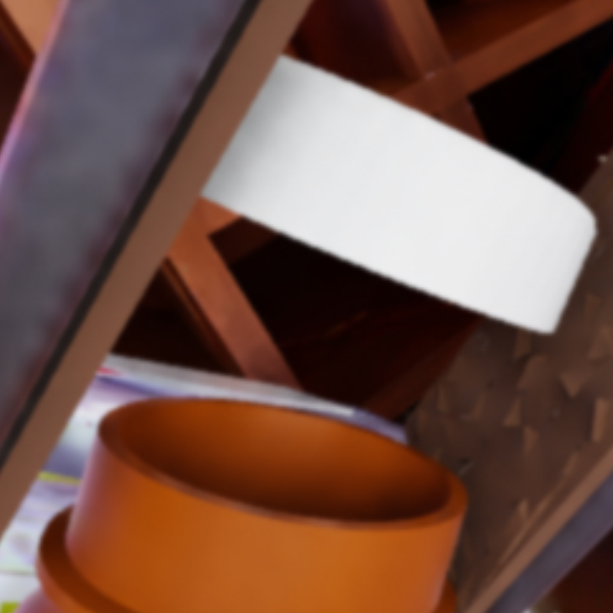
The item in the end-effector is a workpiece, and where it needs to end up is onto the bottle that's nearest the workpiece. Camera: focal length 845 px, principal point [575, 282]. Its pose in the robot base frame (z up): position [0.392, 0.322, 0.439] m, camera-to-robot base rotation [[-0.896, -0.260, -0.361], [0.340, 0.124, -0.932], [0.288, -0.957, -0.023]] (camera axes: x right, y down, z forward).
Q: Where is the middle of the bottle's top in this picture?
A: [296, 454]
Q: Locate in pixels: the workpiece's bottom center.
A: [358, 248]
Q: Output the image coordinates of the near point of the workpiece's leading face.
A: [354, 263]
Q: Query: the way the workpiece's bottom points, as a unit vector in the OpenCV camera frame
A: [-0.40, 0.92, -0.01]
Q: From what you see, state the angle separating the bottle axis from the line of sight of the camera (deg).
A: 73
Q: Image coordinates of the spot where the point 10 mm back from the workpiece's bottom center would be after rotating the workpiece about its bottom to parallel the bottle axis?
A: [391, 138]
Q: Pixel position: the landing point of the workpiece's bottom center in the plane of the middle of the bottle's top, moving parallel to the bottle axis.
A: [298, 454]
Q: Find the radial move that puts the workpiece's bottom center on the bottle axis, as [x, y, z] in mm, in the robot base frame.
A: [0.2, 0.3, 0.0]
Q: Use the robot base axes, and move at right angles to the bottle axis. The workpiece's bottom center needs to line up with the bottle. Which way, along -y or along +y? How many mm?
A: 0.3 mm +y
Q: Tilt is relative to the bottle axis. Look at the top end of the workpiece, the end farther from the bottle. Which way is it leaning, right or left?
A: Right
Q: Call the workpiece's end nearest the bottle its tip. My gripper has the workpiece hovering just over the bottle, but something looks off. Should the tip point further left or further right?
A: Further right.
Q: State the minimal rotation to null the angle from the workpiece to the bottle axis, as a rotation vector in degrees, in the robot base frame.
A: [1, 7, 0]
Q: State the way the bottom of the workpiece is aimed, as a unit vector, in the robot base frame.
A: [0.12, -0.01, -0.99]
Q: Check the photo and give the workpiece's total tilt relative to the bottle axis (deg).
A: 7
